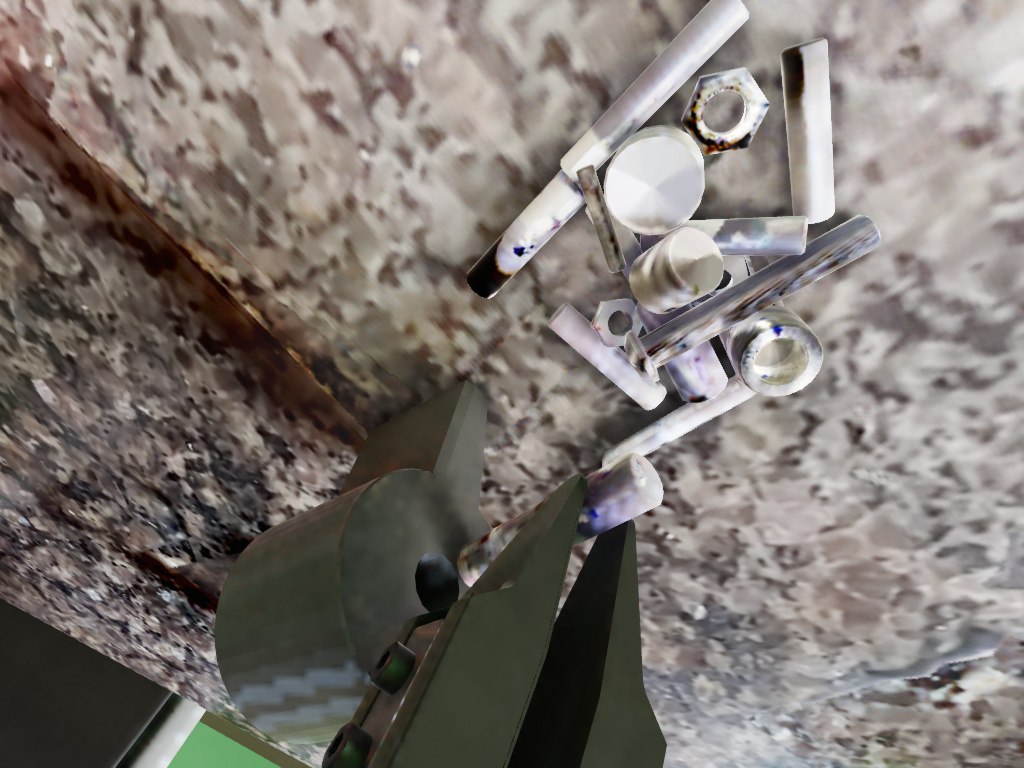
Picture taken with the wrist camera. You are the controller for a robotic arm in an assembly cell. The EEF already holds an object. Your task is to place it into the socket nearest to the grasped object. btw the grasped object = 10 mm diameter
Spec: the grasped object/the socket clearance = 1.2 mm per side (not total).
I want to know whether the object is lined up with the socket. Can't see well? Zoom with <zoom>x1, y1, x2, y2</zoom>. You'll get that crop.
<zoom>370, 470, 550, 650</zoom>
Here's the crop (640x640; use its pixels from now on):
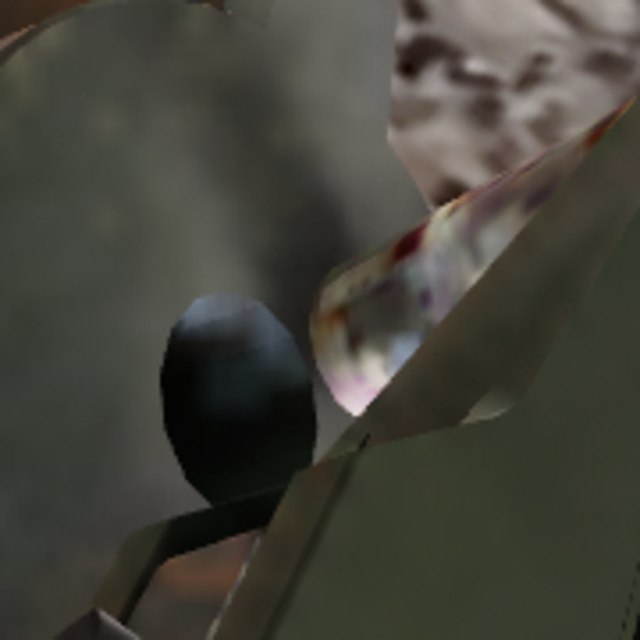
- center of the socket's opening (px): (241, 404)
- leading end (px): (367, 349)
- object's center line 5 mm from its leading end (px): (424, 319)
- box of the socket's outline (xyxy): [160, 291, 317, 521]
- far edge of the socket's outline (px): (312, 381)
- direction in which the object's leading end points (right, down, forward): [-0.69, 0.51, 0.52]
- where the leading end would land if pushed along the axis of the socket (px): (346, 355)

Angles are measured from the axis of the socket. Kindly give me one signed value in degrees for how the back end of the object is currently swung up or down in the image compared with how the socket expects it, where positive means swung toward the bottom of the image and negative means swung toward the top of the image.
-7°

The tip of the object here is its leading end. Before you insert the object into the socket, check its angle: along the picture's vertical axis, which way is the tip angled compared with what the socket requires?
Down

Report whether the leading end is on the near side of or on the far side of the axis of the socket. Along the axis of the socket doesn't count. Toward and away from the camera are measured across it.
far side

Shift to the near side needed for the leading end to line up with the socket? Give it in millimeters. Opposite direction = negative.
9.7

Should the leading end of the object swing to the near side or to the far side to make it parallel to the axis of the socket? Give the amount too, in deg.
6° to the near side

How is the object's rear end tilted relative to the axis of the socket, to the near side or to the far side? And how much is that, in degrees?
6° to the near side

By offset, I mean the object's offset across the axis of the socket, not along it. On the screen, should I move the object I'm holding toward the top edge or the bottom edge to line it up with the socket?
bottom
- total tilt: 9°
